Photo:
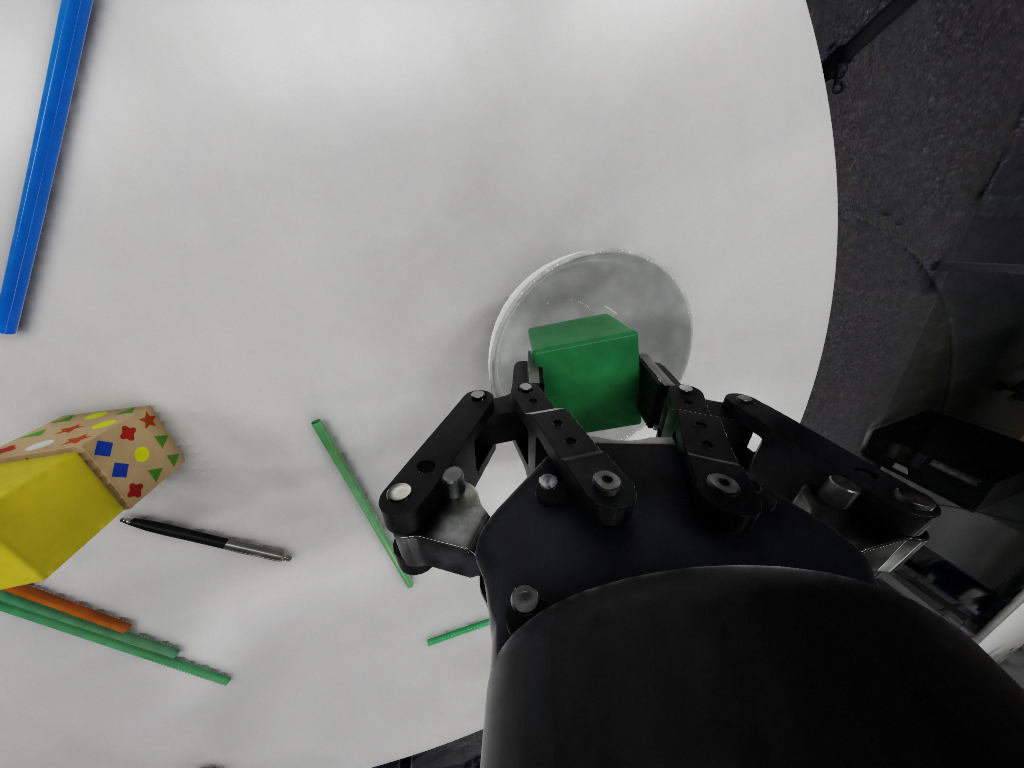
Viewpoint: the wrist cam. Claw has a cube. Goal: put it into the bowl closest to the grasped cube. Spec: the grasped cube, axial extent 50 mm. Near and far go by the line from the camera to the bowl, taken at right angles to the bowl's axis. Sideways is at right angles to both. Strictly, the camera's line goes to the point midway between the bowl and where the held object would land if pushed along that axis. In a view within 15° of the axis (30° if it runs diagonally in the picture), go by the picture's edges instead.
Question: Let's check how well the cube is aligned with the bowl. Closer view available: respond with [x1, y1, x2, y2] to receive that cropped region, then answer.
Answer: [320, 10, 790, 480]
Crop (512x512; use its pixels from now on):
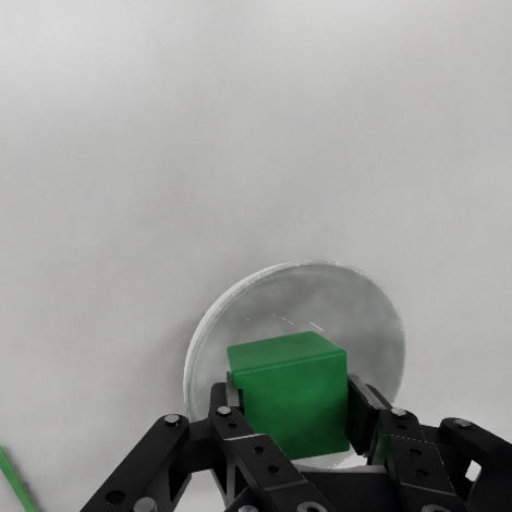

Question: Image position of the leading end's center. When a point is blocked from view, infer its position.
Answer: x=274, y=379

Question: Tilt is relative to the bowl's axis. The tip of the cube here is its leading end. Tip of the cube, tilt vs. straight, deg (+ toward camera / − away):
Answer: -12°

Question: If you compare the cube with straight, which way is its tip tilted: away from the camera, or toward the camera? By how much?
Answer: Away from the camera, 12 degrees

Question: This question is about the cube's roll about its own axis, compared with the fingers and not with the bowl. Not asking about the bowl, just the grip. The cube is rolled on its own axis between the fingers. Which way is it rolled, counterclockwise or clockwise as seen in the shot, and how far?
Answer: Counterclockwise, 11°

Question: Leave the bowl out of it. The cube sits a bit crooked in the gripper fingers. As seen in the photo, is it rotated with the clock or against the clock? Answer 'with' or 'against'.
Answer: against

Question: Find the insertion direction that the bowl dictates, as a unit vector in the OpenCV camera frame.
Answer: [-0.23, -0.42, 0.88]

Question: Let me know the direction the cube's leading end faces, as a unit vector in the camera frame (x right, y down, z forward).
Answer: [0.01, -0.38, 0.92]

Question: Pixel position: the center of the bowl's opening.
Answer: x=300, y=388

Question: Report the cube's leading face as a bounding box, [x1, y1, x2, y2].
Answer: [226, 329, 319, 423]

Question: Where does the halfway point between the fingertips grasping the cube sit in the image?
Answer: x=285, y=389

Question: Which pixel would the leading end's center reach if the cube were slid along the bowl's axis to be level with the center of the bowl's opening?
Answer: x=266, y=372

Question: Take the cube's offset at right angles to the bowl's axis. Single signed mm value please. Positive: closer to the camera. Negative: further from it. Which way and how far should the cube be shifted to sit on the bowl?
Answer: -27

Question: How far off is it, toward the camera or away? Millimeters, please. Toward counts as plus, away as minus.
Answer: +27 mm
